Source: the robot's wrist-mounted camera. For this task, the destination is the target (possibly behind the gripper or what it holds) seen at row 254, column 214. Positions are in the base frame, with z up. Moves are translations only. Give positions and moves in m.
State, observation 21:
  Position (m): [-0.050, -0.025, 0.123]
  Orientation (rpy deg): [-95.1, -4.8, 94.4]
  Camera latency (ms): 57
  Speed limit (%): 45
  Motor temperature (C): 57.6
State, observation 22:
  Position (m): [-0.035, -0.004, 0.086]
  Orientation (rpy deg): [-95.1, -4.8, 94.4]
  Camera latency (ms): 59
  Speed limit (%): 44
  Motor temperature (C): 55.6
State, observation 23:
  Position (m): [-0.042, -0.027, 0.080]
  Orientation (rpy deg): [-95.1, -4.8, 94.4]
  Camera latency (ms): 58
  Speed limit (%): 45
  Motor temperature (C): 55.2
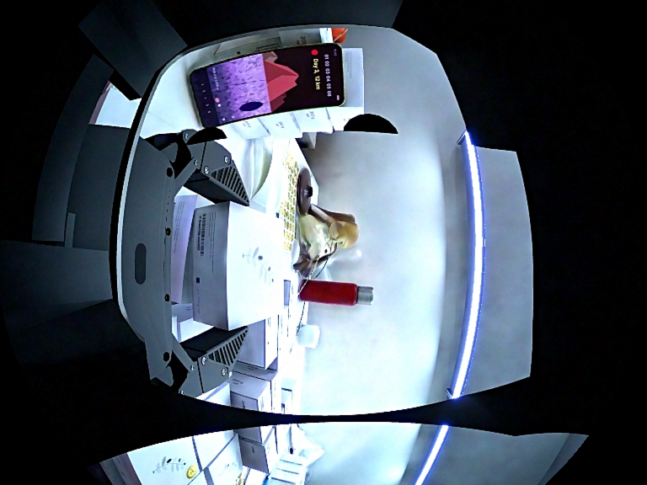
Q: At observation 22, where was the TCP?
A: [-0.035, -0.004, 0.086]
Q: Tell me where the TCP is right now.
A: [-0.042, -0.027, 0.080]
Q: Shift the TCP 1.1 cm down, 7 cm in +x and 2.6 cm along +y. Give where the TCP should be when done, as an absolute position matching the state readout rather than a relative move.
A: [0.028, -0.001, 0.069]
